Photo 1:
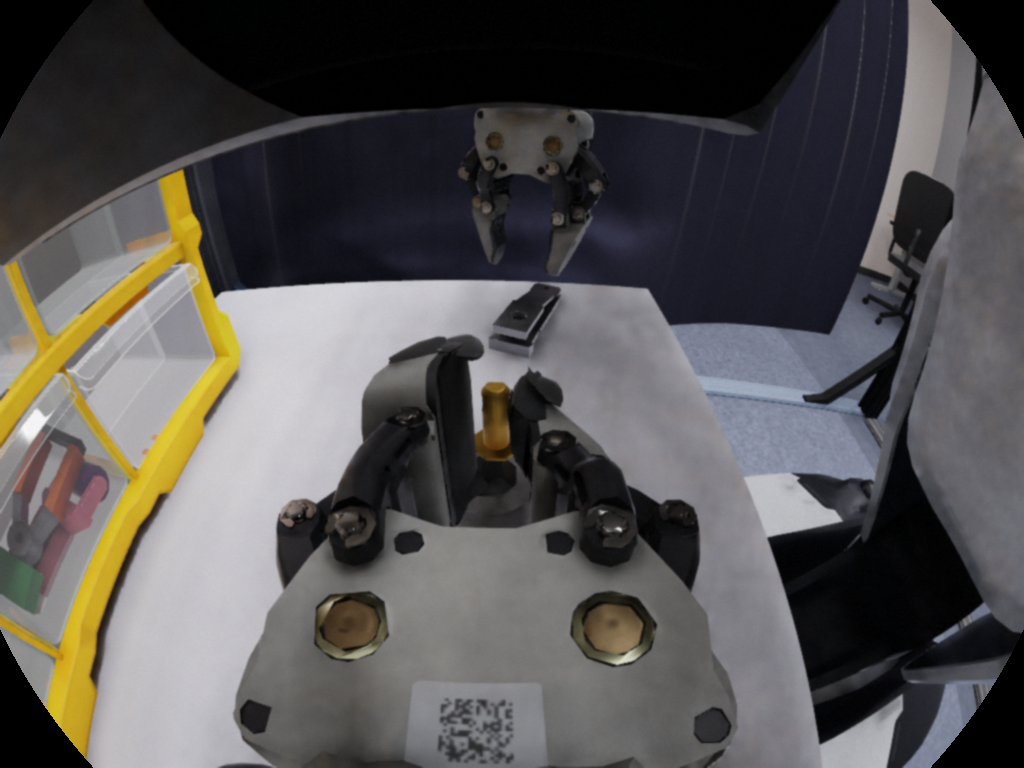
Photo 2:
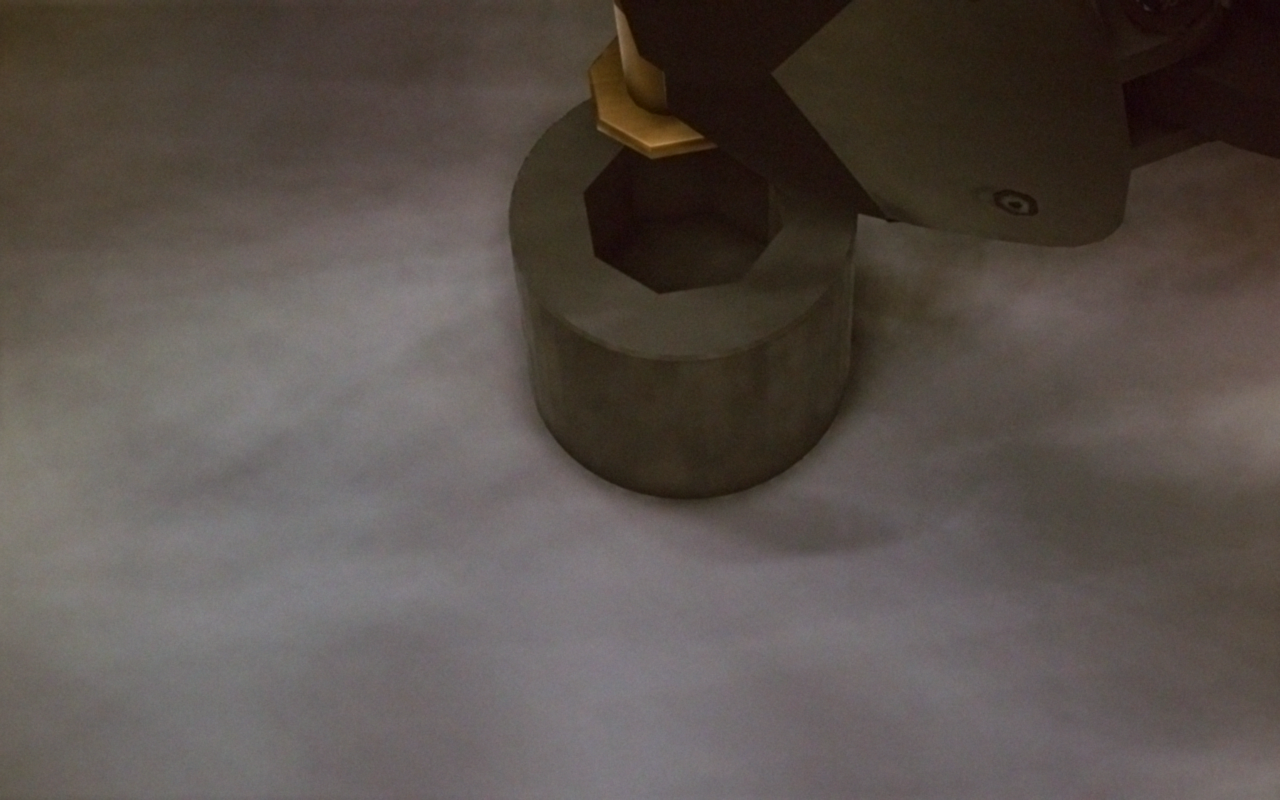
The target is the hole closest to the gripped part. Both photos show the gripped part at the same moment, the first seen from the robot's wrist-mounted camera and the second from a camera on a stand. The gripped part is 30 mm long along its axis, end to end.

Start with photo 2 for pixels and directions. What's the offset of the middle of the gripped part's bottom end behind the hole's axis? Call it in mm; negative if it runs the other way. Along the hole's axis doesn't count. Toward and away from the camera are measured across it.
3
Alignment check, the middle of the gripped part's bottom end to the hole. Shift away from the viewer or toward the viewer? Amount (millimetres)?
3 mm toward
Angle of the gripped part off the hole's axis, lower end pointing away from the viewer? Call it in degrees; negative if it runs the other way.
1
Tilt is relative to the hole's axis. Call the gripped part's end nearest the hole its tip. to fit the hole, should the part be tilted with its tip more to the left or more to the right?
left
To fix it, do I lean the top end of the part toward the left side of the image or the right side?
Right side
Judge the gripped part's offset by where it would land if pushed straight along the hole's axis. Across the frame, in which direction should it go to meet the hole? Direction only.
right
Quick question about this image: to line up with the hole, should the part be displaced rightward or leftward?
It should be displaced rightward.
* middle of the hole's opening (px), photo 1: [490, 474]
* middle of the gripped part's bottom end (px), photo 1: [496, 444]
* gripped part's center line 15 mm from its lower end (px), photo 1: [496, 416]
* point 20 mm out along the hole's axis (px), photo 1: [490, 444]
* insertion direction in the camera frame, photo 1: [-0.03, 0.76, 0.65]
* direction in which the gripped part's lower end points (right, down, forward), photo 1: [-0.01, 0.79, 0.61]
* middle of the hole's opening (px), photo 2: [682, 210]
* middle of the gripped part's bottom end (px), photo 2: [671, 91]
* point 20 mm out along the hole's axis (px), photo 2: [678, 107]
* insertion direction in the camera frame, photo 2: [0.04, 0.52, 0.86]
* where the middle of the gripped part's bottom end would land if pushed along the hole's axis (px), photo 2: [676, 193]
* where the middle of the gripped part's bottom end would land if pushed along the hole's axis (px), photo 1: [496, 474]
